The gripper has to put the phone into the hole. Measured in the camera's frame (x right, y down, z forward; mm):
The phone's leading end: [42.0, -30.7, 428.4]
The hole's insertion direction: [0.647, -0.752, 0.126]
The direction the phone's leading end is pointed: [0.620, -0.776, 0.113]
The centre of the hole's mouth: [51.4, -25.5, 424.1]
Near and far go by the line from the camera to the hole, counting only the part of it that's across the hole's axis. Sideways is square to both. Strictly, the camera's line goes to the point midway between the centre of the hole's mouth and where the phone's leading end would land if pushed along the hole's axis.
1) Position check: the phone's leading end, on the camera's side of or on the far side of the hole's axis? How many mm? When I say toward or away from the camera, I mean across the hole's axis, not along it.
4 mm to the far side
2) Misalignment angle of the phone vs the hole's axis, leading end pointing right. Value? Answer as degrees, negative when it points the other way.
-2
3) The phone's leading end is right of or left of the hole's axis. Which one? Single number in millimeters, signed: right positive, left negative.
-11
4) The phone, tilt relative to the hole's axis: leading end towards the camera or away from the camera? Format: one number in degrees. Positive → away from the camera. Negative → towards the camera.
-1
